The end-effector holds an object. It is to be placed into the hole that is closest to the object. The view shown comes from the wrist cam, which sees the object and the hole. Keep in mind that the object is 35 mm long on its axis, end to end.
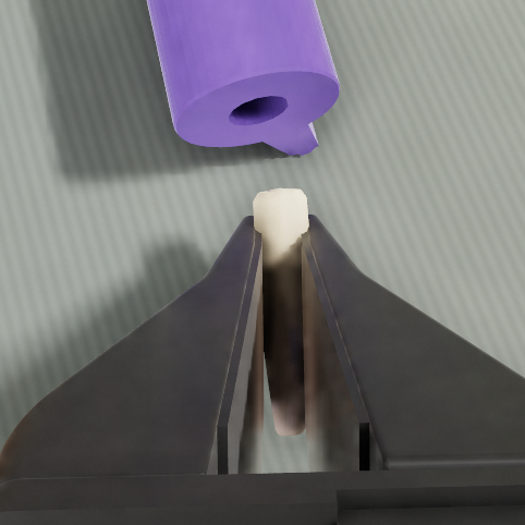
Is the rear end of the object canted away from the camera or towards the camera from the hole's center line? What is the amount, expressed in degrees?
16.2° away

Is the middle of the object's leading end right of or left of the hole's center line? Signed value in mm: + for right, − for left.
0

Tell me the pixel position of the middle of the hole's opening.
(258, 111)

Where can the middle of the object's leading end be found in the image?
(279, 188)

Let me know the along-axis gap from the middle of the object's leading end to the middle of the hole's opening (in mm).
13

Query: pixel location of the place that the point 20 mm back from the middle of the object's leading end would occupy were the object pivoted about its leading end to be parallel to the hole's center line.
(312, 318)

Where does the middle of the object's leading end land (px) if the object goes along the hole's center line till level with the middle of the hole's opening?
(259, 109)
